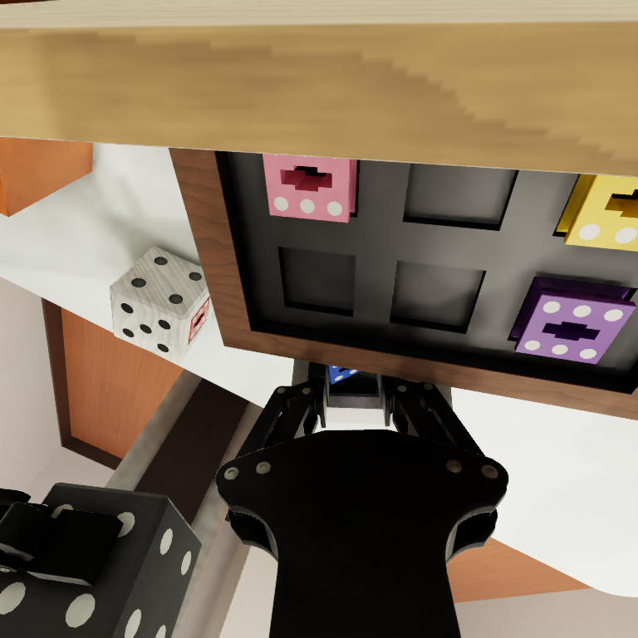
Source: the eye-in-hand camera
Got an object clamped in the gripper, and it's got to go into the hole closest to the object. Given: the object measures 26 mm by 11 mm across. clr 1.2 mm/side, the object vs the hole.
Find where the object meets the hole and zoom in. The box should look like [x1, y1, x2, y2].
[290, 300, 410, 420]
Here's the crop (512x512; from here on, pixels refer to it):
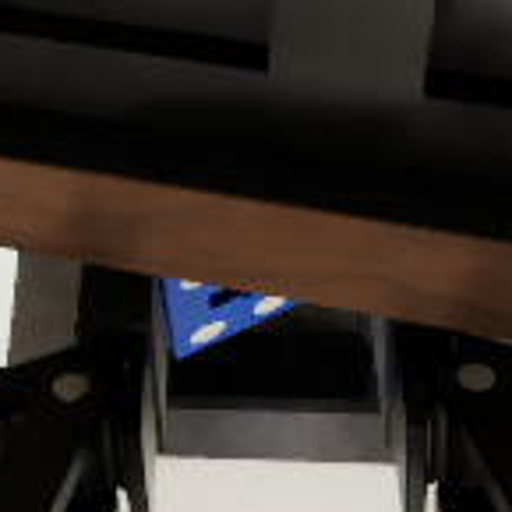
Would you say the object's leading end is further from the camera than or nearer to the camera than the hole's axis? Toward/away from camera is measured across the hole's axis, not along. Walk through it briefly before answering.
Leading end at (252, 281), hole at (254, 343)
Gap along the axis ≈ 3.5 mm
Pushed straight in, it lands at (254, 291)
Its miss has a component of 49.9 px further from the camera
Scale that way ≈ 7.82 px/mm
Offset = 49.9 / 7.82 = 6.4 mm
Answer: Further
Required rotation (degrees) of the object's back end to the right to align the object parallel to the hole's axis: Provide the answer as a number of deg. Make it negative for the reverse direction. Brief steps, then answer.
Leading end at (252, 281)
10 mm back along its center line: (250, 248)
If it were straight, that would be at (244, 252)
The difference has a component of 6.2 px to the right
At about 8.63 px/mm, that's 6.2 / 8.63 = 0.7 mm
Its back end leans asin(0.7 / 10) = 4° that way, so its leading end points to the left
Answer: -4
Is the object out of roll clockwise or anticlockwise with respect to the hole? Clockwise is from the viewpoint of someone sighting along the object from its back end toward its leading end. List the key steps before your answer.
Across its leading end, its midline runs from (155, 326) to (347, 237)
Matched to the hole, that would run from (146, 278) to (360, 285)
So it's rolled about 29° anticlockwise
Answer: Anticlockwise
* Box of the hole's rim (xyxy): [140, 289, 372, 399]
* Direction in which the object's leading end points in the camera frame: [0.09, 0.50, 0.86]
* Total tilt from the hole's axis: 5°
